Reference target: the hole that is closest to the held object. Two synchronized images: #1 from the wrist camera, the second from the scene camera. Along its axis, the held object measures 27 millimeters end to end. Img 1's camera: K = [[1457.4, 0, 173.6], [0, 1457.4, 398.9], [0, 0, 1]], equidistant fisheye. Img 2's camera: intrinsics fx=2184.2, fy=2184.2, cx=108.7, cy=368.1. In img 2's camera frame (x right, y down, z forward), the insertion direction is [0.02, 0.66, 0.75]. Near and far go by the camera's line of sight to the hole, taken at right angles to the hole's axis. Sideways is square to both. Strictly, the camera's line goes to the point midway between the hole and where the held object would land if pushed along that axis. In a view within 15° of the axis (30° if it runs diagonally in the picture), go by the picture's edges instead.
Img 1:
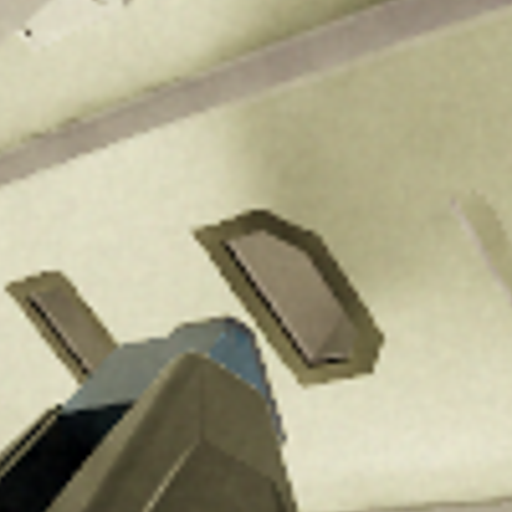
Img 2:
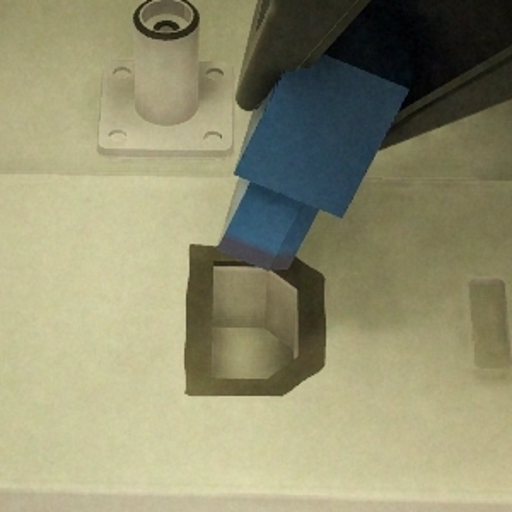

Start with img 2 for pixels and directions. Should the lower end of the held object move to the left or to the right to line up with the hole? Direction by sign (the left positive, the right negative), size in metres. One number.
0.000

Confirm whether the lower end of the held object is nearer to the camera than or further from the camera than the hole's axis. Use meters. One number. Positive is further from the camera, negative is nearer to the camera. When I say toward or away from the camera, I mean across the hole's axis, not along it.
0.000

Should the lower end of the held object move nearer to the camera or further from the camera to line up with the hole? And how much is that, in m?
0.000 m

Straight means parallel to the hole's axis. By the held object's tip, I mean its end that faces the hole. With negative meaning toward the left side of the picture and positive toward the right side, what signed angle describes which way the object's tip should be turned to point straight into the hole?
+21°

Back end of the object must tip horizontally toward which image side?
Left

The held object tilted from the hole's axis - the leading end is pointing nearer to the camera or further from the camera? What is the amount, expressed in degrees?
14 degrees nearer

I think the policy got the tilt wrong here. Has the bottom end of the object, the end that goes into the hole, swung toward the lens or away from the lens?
toward
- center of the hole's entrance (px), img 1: [297, 299]
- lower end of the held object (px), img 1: [236, 390]
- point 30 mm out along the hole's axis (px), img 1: [160, 492]
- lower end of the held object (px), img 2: [260, 229]
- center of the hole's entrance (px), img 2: [255, 318]
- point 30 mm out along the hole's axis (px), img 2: [262, 126]
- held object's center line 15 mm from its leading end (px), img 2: [314, 117]
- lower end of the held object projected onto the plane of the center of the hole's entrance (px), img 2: [257, 319]
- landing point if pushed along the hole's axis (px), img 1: [299, 300]
